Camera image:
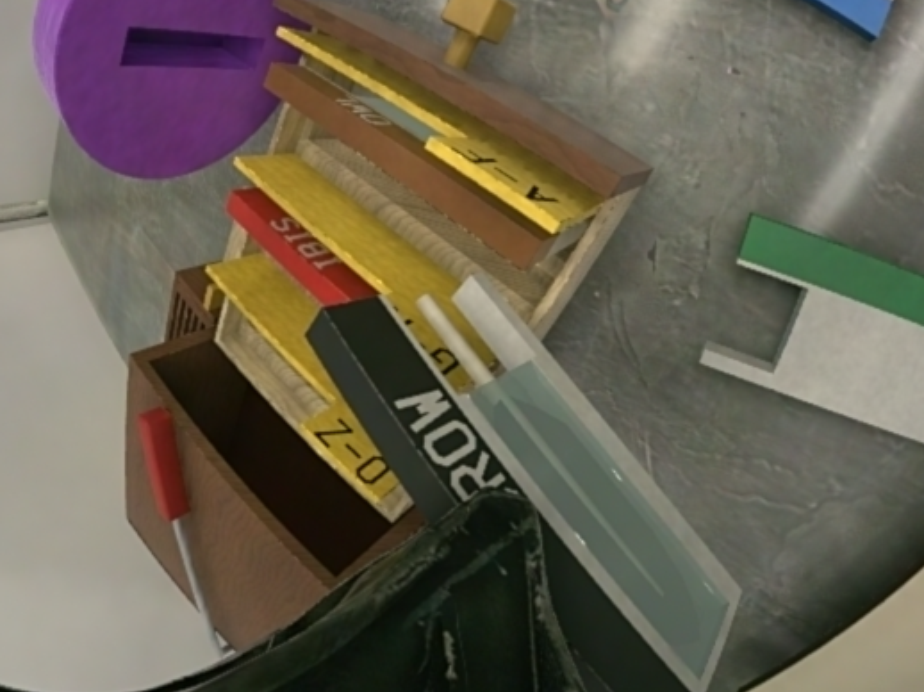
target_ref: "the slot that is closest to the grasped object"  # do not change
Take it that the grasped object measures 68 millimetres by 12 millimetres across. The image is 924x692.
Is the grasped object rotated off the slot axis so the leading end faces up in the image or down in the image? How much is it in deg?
Up, 13 deg
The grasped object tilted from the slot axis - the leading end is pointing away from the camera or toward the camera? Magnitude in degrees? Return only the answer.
Away, 3 deg
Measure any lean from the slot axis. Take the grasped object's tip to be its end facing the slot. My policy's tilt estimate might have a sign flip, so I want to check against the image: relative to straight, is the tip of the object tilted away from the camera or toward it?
The tip is tilted away from the camera.
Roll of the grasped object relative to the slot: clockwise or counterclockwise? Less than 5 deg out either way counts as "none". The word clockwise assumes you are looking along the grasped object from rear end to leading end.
none
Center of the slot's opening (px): (197, 50)
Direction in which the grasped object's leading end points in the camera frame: [-0.57, -0.70, 0.42]
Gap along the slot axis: 144.4 mm
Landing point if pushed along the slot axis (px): (169, 96)
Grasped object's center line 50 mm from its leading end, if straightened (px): (542, 408)
